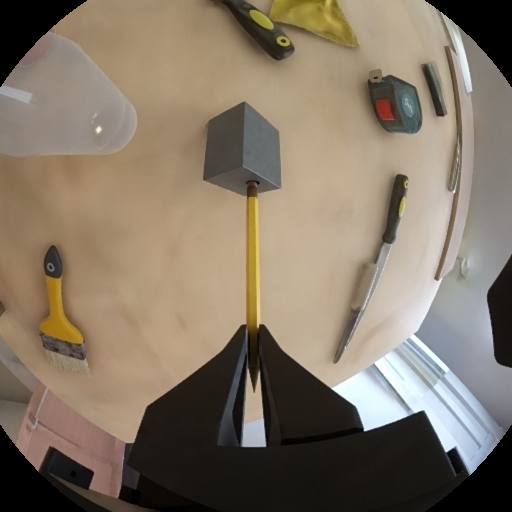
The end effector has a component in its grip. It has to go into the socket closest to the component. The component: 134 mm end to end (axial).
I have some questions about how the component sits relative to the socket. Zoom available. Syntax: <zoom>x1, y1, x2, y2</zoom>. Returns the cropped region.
<zoom>200, 160, 300, 260</zoom>
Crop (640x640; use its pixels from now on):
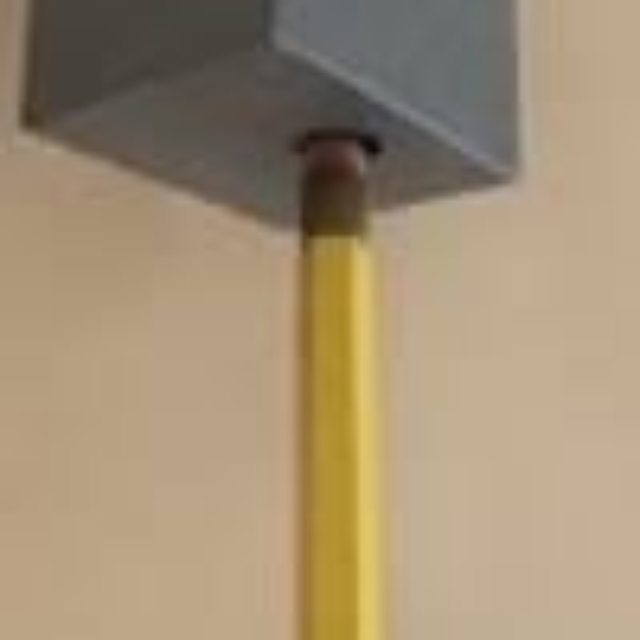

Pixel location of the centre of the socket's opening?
(337, 147)

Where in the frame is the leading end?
(333, 153)

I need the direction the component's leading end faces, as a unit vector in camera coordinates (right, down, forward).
[-0.01, -0.94, 0.34]

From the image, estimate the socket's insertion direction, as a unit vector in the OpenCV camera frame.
[0.00, -1.00, 0.04]

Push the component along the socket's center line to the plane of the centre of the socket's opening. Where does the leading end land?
(333, 144)

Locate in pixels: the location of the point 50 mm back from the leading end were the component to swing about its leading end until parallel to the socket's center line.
(330, 600)

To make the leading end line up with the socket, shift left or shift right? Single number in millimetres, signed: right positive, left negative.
0

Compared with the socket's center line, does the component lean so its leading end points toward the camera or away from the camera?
away

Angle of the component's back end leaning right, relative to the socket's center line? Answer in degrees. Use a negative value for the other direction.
+1

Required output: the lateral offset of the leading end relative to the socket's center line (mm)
1 mm
